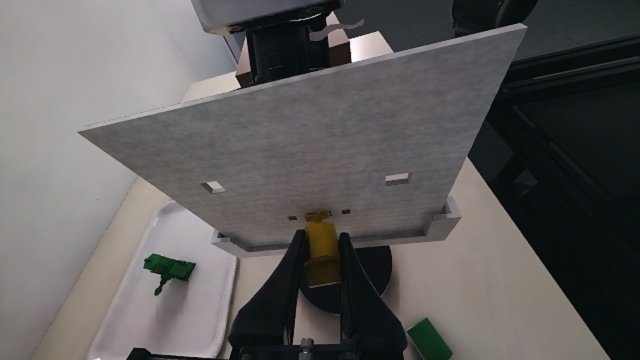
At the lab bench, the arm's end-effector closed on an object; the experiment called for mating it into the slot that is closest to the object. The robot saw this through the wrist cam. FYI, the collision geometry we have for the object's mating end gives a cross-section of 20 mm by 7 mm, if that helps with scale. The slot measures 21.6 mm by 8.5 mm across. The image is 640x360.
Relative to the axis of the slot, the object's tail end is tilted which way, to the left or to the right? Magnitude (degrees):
right, 6 degrees
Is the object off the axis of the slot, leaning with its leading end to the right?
no
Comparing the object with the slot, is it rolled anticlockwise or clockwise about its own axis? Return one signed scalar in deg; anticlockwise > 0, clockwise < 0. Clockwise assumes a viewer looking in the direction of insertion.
1
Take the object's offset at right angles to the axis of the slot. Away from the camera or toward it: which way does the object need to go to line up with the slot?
away
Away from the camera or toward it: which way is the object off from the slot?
toward
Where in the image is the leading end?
x=317, y=213
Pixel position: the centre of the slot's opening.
x=318, y=215
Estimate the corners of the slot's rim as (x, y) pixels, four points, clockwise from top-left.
x=304, y=214, x=330, y=210, x=332, y=216, x=307, y=218
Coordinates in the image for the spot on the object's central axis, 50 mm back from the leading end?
x=324, y=280
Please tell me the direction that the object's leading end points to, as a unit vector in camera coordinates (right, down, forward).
[-0.11, -0.77, 0.62]
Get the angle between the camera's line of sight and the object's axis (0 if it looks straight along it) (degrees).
61 degrees
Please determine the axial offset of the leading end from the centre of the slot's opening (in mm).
2.1 mm
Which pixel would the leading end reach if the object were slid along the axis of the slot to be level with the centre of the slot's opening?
x=317, y=211
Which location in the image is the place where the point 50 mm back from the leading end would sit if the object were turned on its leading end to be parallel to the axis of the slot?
x=317, y=280
